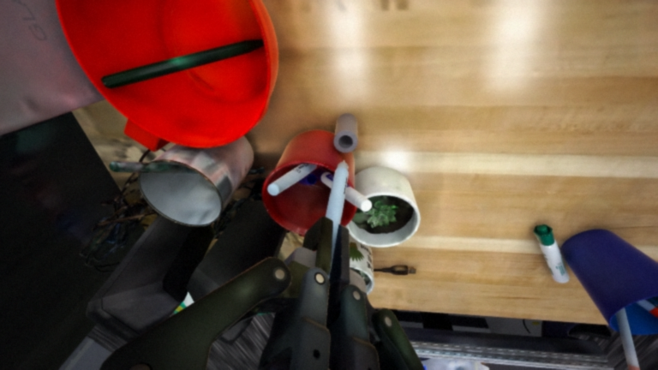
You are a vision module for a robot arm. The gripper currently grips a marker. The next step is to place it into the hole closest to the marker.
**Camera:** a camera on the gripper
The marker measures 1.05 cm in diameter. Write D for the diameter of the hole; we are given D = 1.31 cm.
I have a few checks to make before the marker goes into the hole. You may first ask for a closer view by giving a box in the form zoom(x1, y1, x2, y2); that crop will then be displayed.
zoom(290, 110, 390, 210)
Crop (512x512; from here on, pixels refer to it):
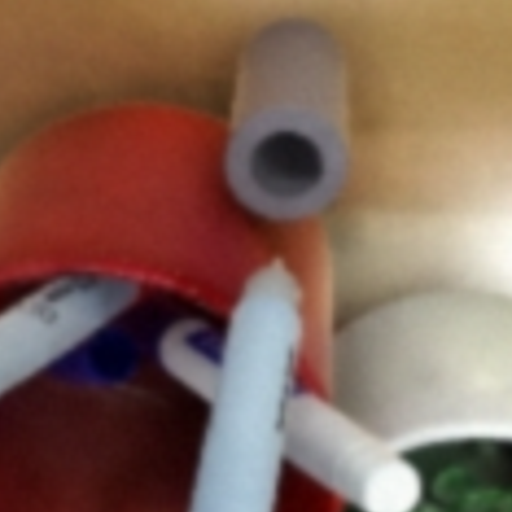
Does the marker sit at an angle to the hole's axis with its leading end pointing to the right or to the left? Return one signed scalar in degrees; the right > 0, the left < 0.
+4
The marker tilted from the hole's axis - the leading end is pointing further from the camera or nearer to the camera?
nearer
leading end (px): [278, 260]
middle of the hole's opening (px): [286, 165]
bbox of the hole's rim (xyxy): [250, 131, 322, 198]
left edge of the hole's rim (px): [250, 163]
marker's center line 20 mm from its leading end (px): [262, 345]
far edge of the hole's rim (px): [284, 198]
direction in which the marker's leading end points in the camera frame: [0.16, -0.69, 0.71]
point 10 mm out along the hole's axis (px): [284, 189]
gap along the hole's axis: 0.035 m
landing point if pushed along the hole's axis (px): [284, 165]
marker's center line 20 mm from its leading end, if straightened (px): [273, 328]
